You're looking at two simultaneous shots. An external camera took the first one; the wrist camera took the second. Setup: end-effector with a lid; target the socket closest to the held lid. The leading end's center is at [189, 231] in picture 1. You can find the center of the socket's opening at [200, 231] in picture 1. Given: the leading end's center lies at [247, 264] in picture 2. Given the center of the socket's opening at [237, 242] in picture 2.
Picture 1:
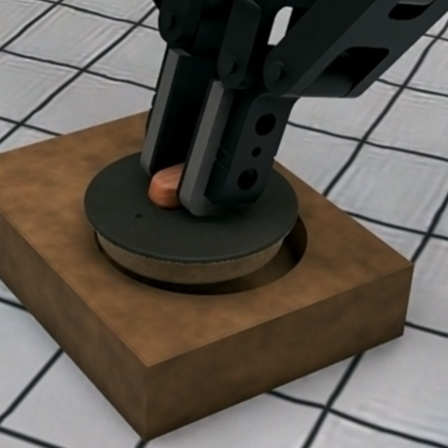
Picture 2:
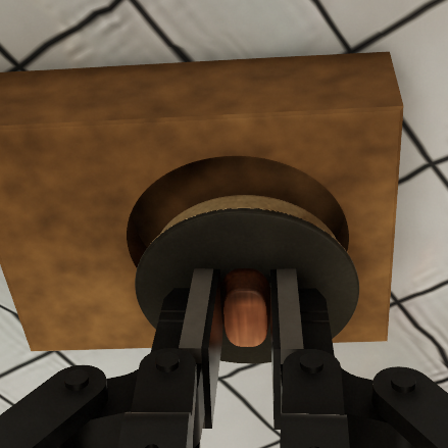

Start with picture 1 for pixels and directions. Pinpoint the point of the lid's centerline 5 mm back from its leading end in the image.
[190, 216]
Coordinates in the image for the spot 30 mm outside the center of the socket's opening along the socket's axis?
[205, 141]
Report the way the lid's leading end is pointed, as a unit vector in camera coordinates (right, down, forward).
[0.00, 0.84, 0.54]
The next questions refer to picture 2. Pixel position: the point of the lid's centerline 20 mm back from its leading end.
[245, 320]
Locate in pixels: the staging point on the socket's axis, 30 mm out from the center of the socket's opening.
[235, 327]
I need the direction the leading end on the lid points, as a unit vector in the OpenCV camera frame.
[0.05, -0.62, 0.78]
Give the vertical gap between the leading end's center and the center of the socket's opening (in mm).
3 mm
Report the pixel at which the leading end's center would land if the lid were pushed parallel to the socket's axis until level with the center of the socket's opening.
[247, 256]
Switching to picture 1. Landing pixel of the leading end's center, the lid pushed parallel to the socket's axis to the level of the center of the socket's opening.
[189, 240]
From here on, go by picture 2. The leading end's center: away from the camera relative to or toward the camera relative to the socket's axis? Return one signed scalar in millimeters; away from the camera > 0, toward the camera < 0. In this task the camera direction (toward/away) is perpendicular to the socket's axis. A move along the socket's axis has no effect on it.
5
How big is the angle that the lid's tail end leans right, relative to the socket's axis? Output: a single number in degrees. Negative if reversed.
-1.1
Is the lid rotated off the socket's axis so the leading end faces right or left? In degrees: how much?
Right, 1.1 degrees
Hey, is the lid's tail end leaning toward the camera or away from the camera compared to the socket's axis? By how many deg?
Away, 0.3 degrees
